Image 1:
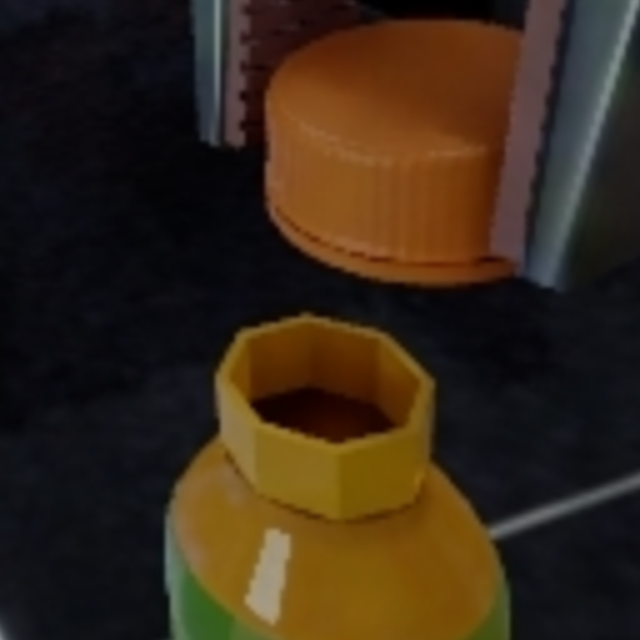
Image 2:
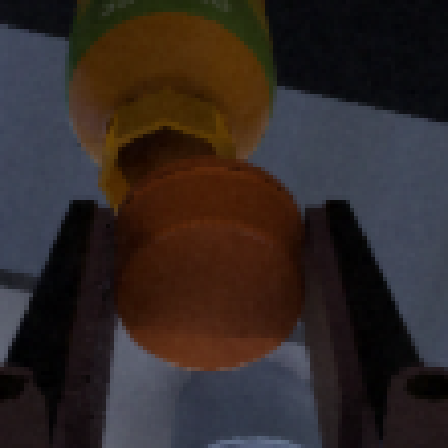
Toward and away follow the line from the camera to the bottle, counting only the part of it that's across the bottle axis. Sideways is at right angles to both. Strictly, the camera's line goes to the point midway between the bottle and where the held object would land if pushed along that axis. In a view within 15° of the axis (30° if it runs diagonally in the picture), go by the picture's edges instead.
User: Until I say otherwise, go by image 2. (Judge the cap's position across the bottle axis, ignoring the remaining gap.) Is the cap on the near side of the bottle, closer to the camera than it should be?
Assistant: Yes
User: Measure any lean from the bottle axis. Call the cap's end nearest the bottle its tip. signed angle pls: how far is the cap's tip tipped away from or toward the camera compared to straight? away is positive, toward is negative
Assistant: -3°
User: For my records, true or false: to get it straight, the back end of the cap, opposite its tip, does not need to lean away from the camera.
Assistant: True
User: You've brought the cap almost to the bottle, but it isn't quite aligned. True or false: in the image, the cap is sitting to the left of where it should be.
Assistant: False
